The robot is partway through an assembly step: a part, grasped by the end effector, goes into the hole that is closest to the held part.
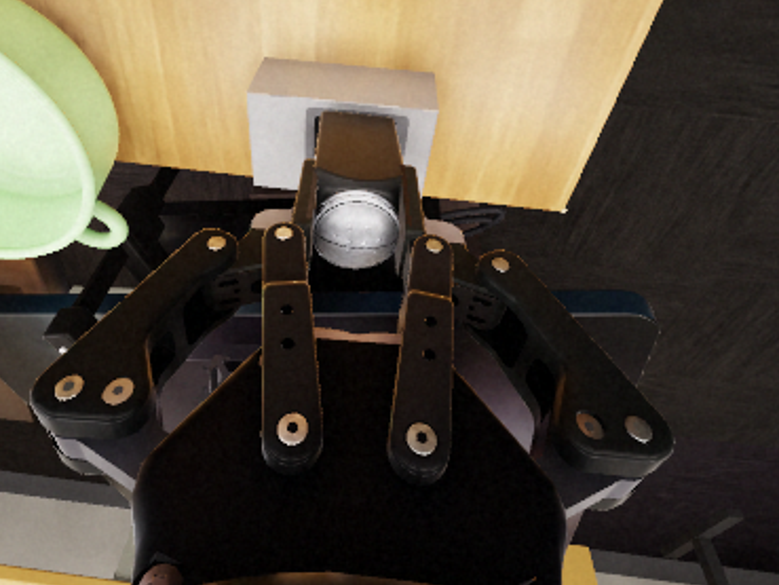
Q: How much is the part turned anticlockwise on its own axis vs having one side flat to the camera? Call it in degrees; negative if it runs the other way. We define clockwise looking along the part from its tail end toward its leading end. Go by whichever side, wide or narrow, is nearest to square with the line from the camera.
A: -8.2

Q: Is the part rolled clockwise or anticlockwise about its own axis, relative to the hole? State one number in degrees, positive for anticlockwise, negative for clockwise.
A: -3.0

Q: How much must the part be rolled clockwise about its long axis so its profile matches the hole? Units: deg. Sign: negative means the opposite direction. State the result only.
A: -3.0

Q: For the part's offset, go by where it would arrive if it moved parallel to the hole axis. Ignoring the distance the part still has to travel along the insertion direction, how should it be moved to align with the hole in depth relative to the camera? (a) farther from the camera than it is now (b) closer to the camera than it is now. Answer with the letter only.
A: a

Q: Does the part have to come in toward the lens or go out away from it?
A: out

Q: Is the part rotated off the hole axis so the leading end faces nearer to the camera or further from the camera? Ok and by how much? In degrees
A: further, 8.2 degrees

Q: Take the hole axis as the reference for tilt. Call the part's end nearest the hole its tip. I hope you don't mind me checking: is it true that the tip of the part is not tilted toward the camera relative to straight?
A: Yes

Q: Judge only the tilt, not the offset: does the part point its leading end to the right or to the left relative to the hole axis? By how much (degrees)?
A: left, 4.5 degrees

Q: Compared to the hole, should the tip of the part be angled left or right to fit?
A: Right.

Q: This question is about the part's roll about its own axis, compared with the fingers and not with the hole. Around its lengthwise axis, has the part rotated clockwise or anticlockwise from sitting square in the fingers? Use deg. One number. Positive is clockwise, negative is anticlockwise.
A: 1.8

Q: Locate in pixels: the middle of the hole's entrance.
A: [354, 153]

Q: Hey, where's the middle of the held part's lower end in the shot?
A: [353, 145]

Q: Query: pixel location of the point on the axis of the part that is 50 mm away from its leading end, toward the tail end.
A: [355, 209]

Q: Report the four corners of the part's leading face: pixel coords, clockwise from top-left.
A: [321, 109], [395, 116], [383, 179], [314, 172]

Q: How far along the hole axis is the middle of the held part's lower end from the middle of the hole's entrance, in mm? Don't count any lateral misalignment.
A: 3.5 mm

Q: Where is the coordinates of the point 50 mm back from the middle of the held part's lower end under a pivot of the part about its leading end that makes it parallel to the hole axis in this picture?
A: [343, 222]

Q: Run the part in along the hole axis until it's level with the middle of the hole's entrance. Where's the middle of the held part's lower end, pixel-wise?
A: [354, 141]
